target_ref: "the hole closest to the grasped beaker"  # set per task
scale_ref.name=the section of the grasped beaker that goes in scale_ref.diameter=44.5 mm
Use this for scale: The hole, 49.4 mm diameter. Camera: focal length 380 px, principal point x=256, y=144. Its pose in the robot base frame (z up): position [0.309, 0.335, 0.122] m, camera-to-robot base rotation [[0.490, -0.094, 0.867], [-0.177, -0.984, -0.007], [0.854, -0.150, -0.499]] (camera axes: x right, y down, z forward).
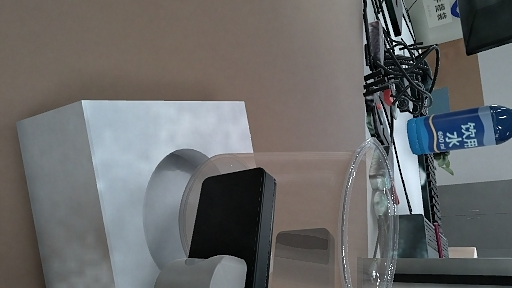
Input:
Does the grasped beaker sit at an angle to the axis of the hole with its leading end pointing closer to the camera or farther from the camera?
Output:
farther

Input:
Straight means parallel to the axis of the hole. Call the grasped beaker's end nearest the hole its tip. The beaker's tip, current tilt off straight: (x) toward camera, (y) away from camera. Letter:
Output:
y

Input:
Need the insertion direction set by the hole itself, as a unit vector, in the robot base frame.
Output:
[0.00, 0.00, -1.00]

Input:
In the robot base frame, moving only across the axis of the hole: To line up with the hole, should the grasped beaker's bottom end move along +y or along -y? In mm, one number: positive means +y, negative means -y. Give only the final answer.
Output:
1.2

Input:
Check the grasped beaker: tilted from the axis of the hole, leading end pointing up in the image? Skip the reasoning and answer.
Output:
yes

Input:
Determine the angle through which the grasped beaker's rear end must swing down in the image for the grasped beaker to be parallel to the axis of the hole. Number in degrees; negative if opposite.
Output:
-7

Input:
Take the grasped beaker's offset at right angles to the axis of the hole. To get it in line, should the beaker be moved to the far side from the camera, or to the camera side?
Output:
To the camera side, 3.2 mm.
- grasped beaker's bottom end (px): x=216, y=214
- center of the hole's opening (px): x=193, y=214
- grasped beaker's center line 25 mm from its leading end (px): x=274, y=219
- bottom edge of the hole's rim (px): x=196, y=283
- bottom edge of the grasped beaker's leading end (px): x=214, y=272
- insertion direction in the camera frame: [-0.85, 0.15, 0.50]
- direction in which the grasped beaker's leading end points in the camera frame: [-0.83, 0.03, 0.56]
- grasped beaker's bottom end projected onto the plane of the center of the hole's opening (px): x=199, y=215
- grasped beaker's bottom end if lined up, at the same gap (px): x=211, y=212
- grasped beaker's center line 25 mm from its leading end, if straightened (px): x=276, y=209
